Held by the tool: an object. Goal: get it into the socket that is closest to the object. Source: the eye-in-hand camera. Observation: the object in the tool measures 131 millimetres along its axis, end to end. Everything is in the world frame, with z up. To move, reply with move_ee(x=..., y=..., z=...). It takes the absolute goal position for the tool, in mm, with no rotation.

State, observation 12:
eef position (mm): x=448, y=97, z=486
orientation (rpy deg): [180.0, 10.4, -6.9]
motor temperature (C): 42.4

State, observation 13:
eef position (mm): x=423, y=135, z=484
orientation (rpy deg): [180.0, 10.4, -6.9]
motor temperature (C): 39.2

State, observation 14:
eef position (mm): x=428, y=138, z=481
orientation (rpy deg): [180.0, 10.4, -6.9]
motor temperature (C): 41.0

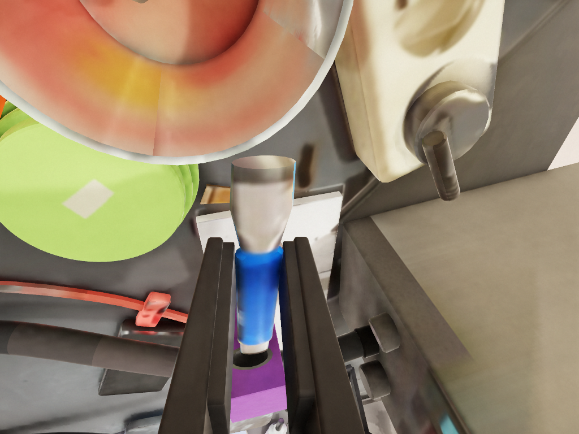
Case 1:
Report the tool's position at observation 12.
x=448, y=97, z=486
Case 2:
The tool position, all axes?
x=428, y=138, z=481
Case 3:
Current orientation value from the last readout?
[180.0, 10.4, -6.9]
